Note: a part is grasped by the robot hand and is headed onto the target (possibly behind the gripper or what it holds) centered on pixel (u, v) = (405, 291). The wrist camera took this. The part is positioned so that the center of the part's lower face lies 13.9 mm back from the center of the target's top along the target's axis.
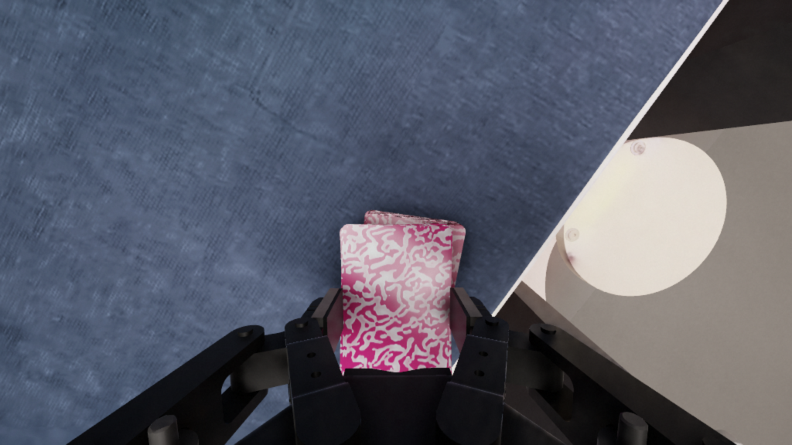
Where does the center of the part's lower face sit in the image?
(398, 303)

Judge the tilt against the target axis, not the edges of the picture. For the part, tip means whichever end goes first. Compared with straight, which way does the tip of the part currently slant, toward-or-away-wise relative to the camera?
Away from the camera

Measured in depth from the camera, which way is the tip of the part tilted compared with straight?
Away from the camera

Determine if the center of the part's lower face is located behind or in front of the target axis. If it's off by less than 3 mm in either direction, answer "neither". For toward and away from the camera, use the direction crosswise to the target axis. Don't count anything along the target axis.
neither

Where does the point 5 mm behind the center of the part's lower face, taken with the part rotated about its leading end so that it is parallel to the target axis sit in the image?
(398, 307)

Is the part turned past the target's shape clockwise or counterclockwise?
counterclockwise

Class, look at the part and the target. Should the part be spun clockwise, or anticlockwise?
clockwise

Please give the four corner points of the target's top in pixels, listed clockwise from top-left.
(366, 212), (467, 226), (440, 361), (347, 350)

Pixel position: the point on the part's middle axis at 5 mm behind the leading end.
(398, 306)

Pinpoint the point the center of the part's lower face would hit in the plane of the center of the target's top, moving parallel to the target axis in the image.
(397, 292)

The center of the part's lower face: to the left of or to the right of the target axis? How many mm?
Left, 5 mm
